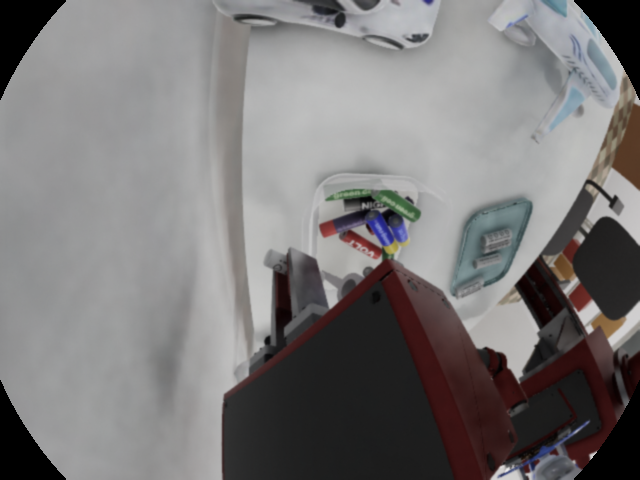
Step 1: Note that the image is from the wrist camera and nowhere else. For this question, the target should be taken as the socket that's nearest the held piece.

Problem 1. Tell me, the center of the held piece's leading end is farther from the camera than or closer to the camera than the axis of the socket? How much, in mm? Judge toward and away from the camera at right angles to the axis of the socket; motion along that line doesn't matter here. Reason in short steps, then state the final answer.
Leading end at (321, 280), socket at (348, 289)
Gap along the axis ≈ 33.7 mm
Pushed straight in, it lands at (351, 292)
Its miss has a component of 3.9 px closer to the camera
Scale that way ≈ 0.68 px/mm
Offset = 3.9 / 0.68 = 5.7 mm
=> 5.7 mm closer
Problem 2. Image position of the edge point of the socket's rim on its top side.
(352, 279)
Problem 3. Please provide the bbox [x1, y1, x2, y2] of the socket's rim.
[341, 279, 356, 299]
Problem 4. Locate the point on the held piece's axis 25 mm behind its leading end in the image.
(295, 269)
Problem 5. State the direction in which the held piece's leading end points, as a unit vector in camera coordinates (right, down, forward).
[0.79, 0.41, 0.45]
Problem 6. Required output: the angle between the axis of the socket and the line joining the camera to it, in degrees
52
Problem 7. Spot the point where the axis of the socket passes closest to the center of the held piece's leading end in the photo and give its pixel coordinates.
(318, 277)
